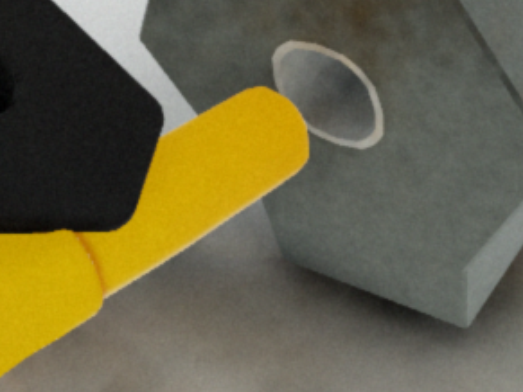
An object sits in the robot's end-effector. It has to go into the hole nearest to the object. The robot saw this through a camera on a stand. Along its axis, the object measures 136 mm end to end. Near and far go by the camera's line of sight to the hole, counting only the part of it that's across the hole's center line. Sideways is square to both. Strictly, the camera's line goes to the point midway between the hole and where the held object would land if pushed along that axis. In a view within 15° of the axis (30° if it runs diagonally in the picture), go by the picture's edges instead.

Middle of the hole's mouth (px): (327, 95)
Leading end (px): (285, 122)
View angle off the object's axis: 59°
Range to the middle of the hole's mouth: 14.5 cm
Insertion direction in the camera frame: [0.52, -0.64, 0.56]
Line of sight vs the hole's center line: 54°
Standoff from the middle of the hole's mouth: 7 mm
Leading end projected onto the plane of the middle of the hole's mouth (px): (317, 88)
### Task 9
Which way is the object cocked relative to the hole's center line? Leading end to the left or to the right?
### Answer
Right
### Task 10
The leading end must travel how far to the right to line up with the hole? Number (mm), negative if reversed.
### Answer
+2
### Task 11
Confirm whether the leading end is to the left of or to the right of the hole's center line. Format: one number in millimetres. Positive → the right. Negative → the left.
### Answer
-2
